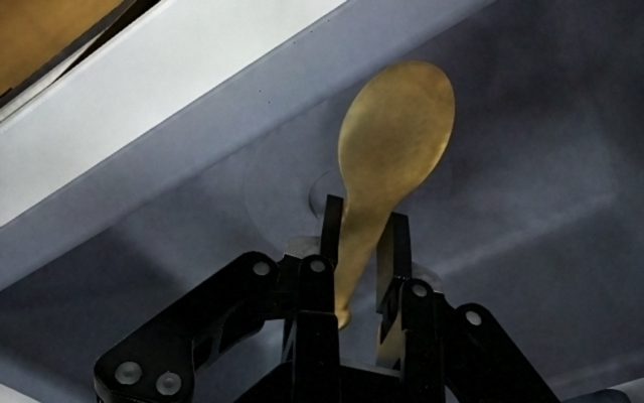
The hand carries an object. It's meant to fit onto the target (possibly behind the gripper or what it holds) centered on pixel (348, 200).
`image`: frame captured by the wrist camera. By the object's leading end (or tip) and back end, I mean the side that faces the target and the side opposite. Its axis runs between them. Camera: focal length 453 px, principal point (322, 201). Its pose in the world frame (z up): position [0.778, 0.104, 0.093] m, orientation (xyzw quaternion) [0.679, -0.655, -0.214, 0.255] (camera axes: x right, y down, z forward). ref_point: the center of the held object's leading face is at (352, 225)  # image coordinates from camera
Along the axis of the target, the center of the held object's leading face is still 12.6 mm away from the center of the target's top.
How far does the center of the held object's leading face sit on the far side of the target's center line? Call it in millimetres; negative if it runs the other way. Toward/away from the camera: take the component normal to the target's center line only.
4.5
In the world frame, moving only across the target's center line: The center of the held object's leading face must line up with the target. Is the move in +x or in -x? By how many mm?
+x, 4.3 mm
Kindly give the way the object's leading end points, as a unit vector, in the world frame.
[0.10, 0.12, -0.99]
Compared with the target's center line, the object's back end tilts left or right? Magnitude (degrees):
Right, 6°
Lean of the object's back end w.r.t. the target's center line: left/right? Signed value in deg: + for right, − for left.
6
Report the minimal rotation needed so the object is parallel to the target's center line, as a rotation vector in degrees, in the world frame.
[-7, 6, 0]
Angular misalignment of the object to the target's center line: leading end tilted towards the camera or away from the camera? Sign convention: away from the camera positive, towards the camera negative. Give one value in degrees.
-7
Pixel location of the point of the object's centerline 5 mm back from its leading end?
(355, 233)
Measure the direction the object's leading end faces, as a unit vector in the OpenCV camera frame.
[-0.16, -0.70, 0.70]
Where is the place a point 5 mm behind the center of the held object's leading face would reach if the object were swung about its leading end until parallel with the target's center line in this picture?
(354, 233)
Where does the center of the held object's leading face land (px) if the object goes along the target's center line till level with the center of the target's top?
(350, 207)
